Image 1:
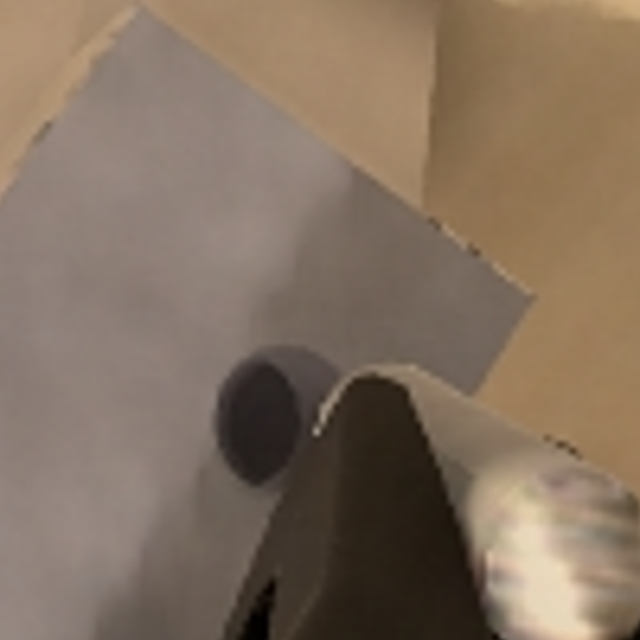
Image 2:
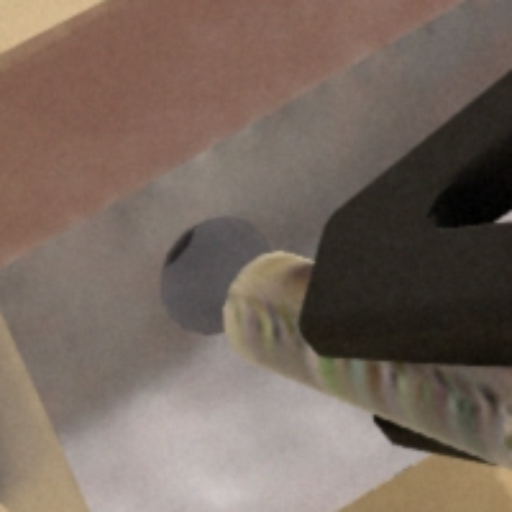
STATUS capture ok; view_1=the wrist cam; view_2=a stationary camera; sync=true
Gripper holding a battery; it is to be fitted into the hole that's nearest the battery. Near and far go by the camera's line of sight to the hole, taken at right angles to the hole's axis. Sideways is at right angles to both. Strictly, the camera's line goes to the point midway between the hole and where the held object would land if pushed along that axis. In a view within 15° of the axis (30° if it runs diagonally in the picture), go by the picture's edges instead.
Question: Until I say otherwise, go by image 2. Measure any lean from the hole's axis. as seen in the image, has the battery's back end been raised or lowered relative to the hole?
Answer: it's been raised.

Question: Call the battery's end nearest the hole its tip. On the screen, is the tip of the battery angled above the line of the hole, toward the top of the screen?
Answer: No

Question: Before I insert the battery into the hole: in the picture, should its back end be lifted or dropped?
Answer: Dropped

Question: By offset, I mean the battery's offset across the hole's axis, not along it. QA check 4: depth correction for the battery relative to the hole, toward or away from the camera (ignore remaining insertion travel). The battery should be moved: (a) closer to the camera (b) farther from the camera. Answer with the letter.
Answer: b

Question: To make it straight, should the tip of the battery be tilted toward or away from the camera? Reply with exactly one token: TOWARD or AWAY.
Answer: AWAY

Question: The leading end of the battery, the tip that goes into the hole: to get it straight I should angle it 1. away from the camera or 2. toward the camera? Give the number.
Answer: 1

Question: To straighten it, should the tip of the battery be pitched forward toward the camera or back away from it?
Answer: The tip should be pitched back away from the camera.
